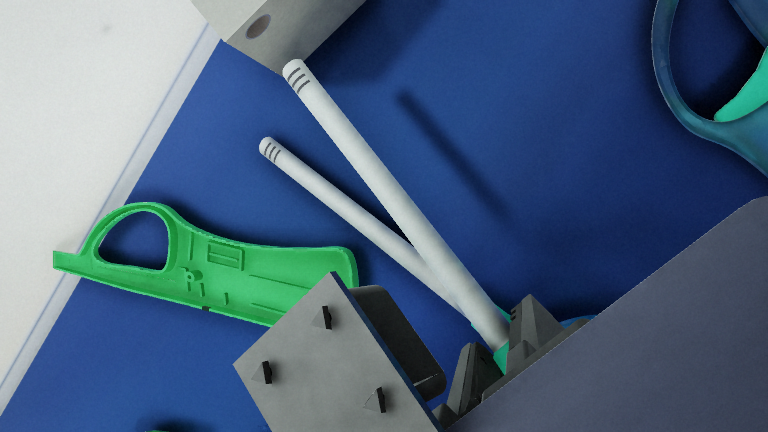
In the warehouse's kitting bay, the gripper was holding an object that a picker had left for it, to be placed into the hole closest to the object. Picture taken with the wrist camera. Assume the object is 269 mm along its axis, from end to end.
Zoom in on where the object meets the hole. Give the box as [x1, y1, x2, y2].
[200, 0, 360, 160]
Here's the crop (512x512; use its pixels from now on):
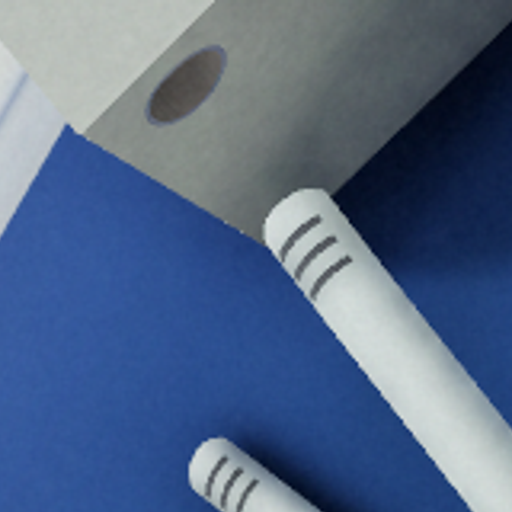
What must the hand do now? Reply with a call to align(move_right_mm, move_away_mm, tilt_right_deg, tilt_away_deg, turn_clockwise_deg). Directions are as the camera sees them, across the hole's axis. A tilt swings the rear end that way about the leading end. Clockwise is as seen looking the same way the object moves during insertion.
align(0.1, -3.5, 1, 1, 0)
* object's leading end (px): (289,210)
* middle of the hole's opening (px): (187,86)
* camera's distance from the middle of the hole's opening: 22.1 cm
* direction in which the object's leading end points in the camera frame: [-0.62, -0.76, 0.21]
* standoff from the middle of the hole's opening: 15.4 mm
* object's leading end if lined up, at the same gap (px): (280,196)
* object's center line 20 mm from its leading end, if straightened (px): (412,355)
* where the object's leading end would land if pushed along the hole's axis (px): (198,101)
